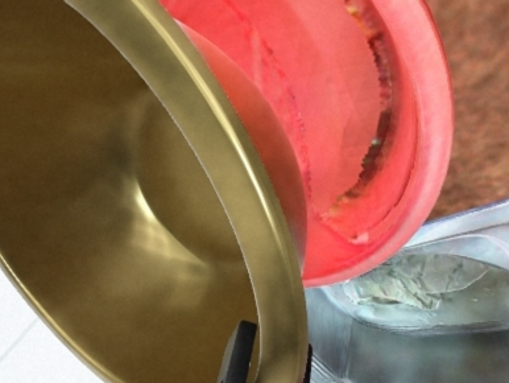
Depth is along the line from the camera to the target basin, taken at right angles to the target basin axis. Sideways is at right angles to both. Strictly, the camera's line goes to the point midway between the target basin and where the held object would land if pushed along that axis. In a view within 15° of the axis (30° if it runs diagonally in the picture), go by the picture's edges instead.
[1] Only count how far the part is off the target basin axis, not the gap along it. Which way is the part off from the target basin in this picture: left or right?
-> left

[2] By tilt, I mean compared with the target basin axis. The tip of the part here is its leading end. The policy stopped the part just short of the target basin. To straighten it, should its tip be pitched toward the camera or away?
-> Its tip should be pitched toward the camera.

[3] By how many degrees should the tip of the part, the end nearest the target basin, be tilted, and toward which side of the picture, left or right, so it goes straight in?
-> 16° to the left

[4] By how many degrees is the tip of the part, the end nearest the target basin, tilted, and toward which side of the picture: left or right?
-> 16° to the right

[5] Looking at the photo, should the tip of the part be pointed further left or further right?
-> It should be pointed further left.
